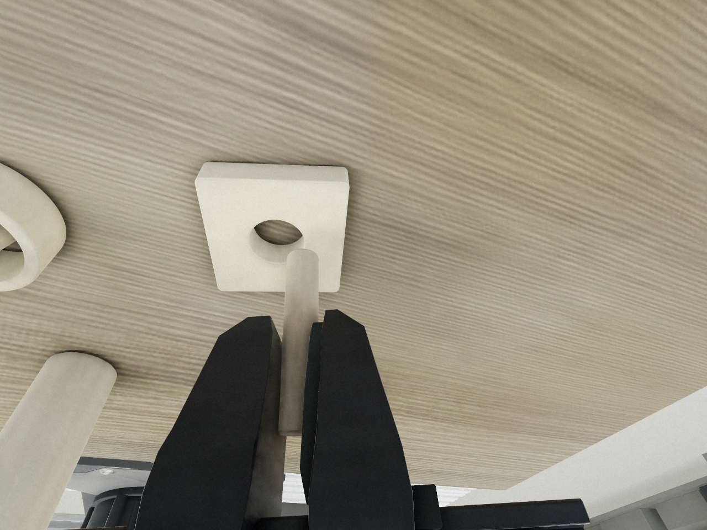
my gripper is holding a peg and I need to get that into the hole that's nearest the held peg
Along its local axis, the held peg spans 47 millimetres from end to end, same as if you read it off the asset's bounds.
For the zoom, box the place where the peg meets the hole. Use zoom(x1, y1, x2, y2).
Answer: zoom(190, 140, 430, 380)
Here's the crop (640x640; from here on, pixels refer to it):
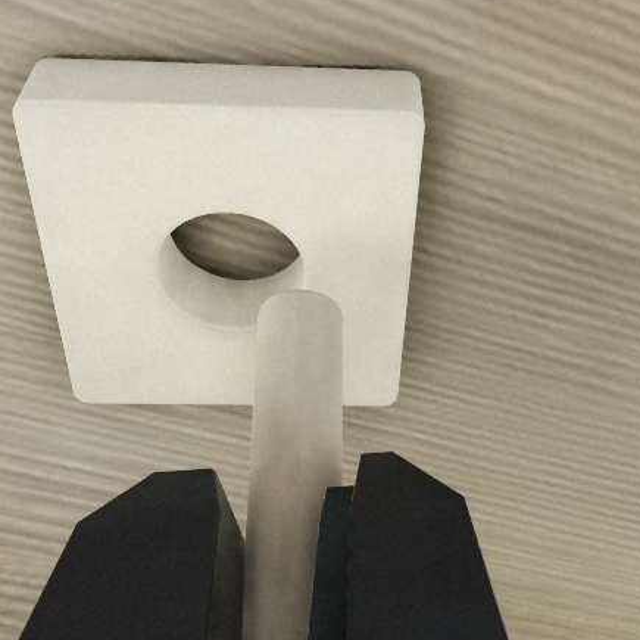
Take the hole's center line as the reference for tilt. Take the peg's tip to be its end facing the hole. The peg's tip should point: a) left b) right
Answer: b
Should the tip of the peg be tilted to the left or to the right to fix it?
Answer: The tip should be tilted to the right.
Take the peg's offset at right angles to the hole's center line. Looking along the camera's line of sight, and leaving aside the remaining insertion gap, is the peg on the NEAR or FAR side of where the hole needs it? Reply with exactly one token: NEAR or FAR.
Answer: NEAR
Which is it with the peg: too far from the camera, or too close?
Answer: Too close to the camera, 6.8 mm.
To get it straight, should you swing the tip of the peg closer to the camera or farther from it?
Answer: farther
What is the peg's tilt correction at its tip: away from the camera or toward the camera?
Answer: The tip needs 15° away from the camera.
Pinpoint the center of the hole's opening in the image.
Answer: [231, 275]
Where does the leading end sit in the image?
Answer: [300, 310]
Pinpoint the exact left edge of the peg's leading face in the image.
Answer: [258, 307]
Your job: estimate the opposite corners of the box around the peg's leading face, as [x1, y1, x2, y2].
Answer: [258, 286, 342, 333]
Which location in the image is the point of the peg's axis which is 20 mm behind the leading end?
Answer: [296, 482]
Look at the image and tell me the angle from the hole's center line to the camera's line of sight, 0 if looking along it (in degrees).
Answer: 39
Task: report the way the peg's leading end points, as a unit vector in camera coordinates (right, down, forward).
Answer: [-0.05, -0.84, 0.54]
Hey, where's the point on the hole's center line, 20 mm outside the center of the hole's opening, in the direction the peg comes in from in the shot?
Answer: [213, 395]
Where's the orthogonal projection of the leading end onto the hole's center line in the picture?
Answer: [220, 349]
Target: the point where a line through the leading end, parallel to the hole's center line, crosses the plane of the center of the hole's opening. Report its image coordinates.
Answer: [305, 238]
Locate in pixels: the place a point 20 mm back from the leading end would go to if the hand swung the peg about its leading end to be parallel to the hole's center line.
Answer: [292, 452]
